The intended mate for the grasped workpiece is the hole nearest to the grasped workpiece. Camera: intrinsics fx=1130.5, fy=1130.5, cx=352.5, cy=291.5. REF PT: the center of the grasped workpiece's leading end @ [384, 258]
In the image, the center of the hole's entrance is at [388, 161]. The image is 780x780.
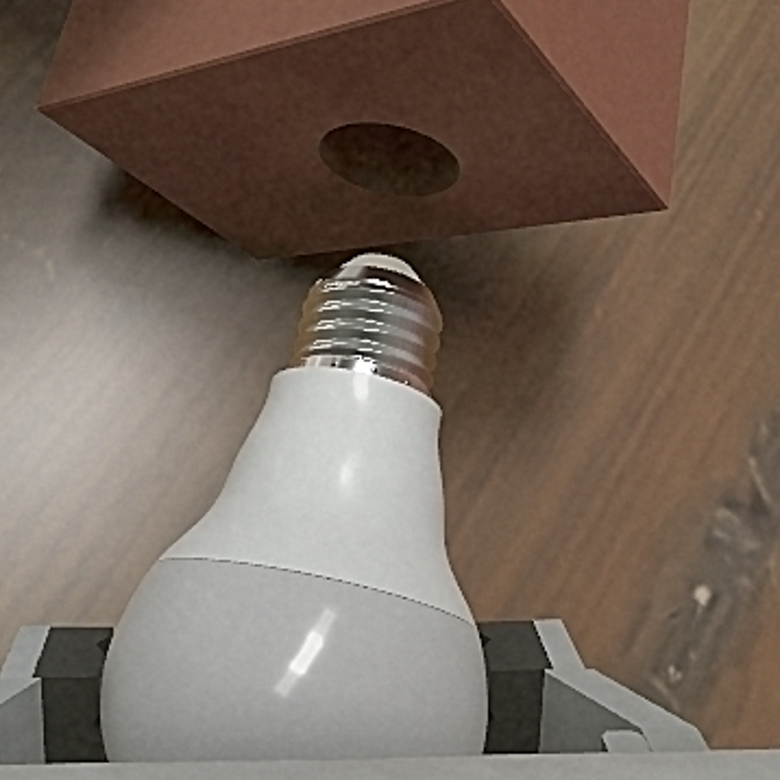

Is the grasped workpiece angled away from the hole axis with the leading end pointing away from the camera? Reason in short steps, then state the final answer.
If it were straight, the grasped workpiece would be seen about 66° from end-on
It's seen about 65° from end-on
Its rear end leans 66 - 65 = 1° towards the camera, so its leading end points away from the camera
Answer: yes

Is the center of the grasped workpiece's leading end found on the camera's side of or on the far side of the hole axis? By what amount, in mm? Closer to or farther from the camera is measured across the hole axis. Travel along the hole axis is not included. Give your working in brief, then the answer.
Leading end at [384, 258], hole at [388, 161]
Gap along the axis ≈ 16.9 mm
Pushed straight in, it lands at [401, 178]
Its miss has a component of 14.0 px away from the camera
Scale that way ≈ 2.55 px/mm
Offset = 14.0 / 2.55 = 5.5 mm
Answer: far side, 5.5 mm
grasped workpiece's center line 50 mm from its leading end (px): [330, 526]
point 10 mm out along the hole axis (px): [378, 209]
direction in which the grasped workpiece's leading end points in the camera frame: [0.19, -0.90, 0.40]
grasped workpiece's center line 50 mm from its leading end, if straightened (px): [330, 527]
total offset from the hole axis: 6.2 mm
